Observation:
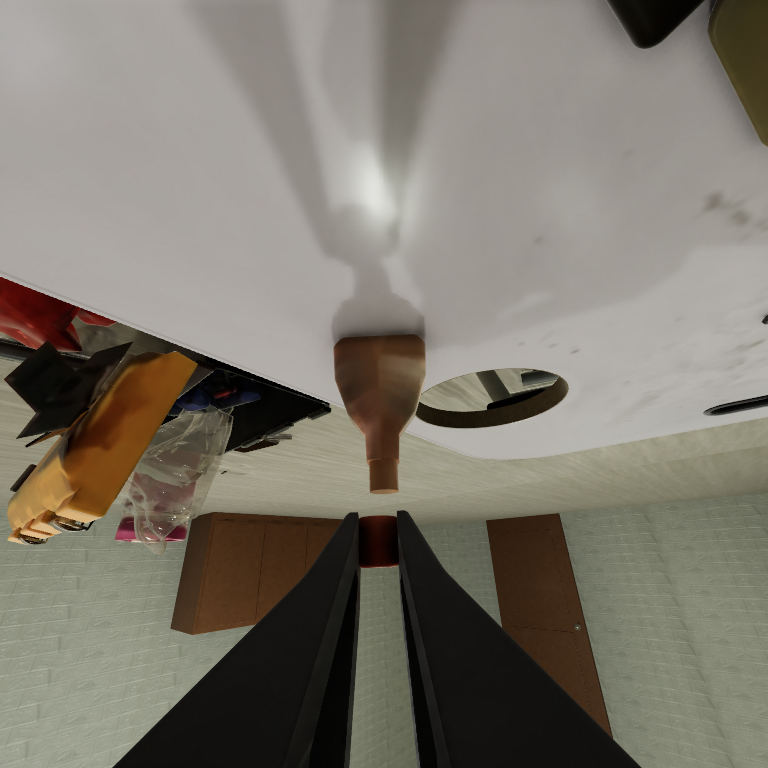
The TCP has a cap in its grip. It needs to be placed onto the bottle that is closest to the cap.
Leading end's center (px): (377, 517)
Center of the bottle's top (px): (384, 491)
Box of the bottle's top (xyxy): [369, 489, 398, 494]
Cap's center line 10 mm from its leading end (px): (378, 554)
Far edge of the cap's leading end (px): (378, 519)
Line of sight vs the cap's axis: 84°
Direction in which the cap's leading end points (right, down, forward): [-0.04, -0.89, 0.45]
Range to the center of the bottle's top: 11.6 cm
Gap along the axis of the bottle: 7.6 mm
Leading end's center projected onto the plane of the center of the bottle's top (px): (377, 491)
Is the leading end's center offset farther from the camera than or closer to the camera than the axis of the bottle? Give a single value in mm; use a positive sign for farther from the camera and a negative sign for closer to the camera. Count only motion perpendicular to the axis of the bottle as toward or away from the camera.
-1.7
